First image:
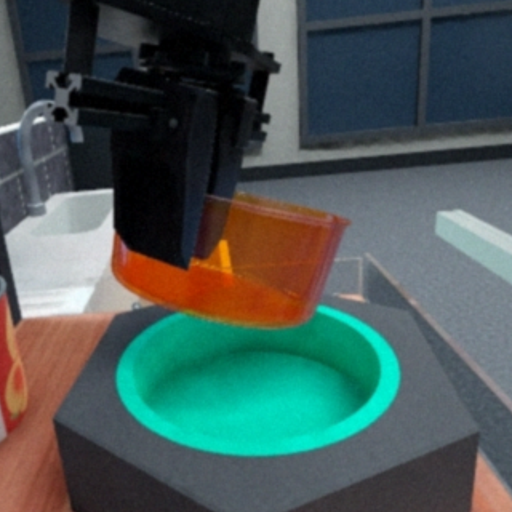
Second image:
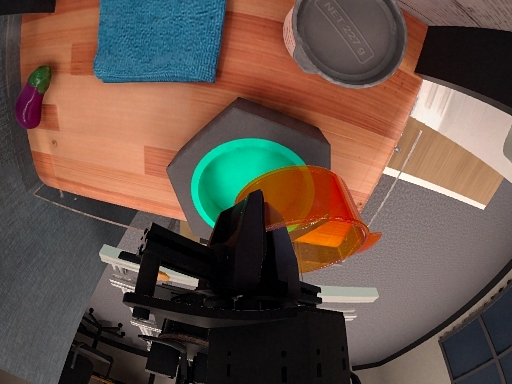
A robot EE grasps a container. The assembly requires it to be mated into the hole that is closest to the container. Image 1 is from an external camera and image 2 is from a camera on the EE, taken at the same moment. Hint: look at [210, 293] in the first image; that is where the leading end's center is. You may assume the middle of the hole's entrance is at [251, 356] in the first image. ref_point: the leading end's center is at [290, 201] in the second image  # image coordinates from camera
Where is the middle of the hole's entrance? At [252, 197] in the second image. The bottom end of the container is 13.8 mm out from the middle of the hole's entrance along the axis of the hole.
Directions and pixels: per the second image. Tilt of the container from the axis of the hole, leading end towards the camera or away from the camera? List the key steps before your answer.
If it were straight, the container would be seen about 37° from end-on
It's seen about 57° from end-on
Its back end leans 57 - 37 = 20° away from the camera, so its leading end points towards the camera
Answer: Towards
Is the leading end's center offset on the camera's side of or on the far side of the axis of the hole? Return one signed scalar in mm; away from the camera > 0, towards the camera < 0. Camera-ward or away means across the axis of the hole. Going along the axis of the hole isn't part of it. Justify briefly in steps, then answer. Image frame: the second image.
The second image: leading end at [290, 201], hole at [252, 197]
The first image: leading end at [210, 293], hole at [251, 356]
Let g be the gap along the axis, d the offset away from the second image's camera, and s the offset to the right in the second image
s ≈ 27.3 mm
In the second image it looks 1.5 mm out along the axis: 0.59 g + 0.8 d - 0.11 s = 1.5
In the first image it looks 24.1 mm out along the axis: 0.85 g + 0.2 d + 0.49 s = 24.1
Solving: g = 13.7 mm, d = -4.4 mm
Answer: -4.4
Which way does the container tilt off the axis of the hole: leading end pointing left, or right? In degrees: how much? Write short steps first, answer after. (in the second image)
Leading end at [290, 201]
30 mm back along its center line: [298, 241]
If it were straight, that would be at [296, 232]
The difference has a component of 3.1 px right
At about 1.64 px/mm, that's 3.1 / 1.64 = 1.9 mm
Its back end leans asin(1.9 / 30) = 4° that way, so its leading end points left
Answer: 4° left
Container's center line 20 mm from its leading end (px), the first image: [221, 243]
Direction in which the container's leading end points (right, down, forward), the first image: [-0.21, 0.97, 0.16]
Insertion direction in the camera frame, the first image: [0.10, 0.95, 0.31]
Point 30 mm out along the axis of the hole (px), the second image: [251, 224]
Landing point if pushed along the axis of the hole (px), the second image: [288, 190]
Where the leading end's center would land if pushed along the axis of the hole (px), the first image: [212, 325]
